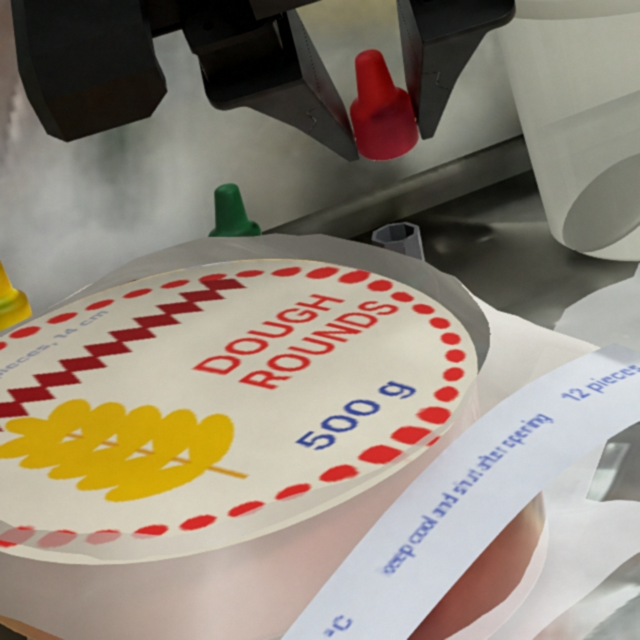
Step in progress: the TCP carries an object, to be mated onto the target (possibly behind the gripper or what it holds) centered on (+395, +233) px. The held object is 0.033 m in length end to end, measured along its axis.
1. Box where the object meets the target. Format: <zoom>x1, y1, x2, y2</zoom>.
<zoom>260, 0, 620, 360</zoom>
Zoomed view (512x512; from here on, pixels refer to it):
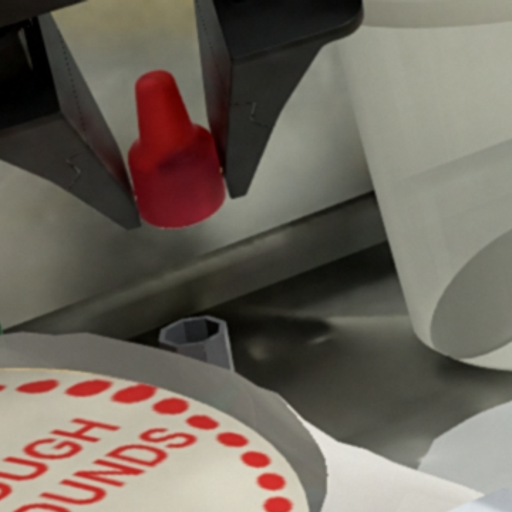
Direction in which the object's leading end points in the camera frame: [0.26, 0.79, 0.56]
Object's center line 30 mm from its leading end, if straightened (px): [161, 83]
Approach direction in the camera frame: [0.18, 0.87, 0.45]
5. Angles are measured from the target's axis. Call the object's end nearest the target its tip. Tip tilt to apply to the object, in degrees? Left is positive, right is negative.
+5°
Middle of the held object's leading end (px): [183, 206]
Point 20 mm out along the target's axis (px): [178, 255]
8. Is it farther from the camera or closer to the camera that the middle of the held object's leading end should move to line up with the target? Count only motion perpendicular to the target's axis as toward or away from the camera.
Farther
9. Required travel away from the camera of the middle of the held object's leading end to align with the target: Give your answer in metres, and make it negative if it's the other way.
0.0071
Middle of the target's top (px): [192, 331]
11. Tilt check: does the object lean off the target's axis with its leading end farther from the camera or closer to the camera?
Farther
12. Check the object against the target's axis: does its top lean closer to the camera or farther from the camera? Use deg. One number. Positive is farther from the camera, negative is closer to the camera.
-8
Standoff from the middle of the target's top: 0.0347 m
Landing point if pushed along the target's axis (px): [208, 340]
